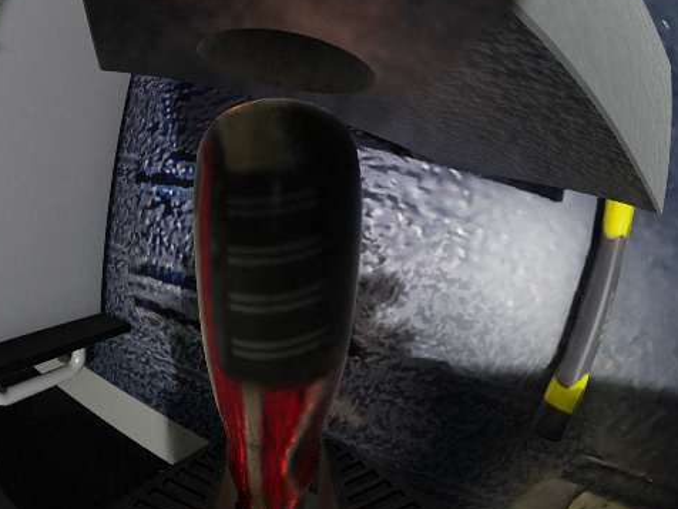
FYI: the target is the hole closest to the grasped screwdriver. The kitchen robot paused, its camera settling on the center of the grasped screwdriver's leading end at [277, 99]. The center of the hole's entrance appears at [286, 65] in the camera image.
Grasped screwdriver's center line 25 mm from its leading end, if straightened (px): [251, 229]

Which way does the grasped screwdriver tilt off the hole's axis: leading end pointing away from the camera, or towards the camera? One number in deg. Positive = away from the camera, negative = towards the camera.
-5

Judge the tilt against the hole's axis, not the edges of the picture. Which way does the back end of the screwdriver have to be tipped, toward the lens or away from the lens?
Toward the lens
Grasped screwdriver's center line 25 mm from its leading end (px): [278, 230]
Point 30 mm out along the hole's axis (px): [255, 219]
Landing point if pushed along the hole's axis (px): [284, 65]
